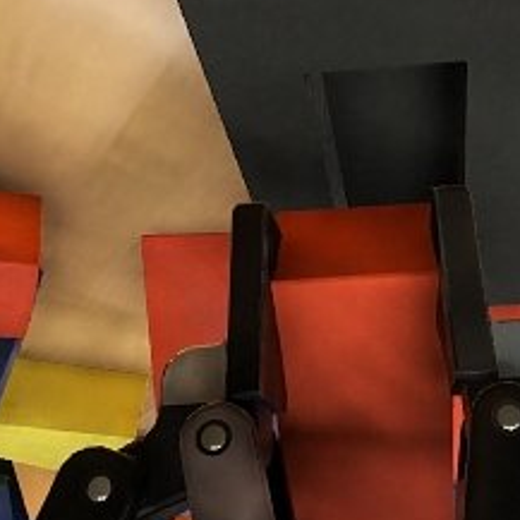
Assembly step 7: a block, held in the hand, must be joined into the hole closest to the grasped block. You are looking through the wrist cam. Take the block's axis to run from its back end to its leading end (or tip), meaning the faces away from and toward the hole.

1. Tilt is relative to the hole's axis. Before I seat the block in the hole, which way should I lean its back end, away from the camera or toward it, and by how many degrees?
Away from the camera, by 28.3 degrees.
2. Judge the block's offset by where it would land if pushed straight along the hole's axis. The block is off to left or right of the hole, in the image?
Left
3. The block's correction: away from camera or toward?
Toward the camera.
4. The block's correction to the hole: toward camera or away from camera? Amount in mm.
Toward camera, 18 mm.
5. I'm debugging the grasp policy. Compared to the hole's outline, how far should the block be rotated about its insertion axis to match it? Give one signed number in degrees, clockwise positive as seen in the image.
-3.4°
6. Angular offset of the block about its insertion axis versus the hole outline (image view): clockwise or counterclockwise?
clockwise
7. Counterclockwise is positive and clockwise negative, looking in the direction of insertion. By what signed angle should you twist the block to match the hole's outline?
+3.4°
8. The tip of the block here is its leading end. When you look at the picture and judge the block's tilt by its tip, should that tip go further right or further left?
The tip should go further right.
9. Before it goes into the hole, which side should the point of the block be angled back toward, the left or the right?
It should be angled back toward the right.
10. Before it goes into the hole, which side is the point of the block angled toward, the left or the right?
It's angled toward the left.
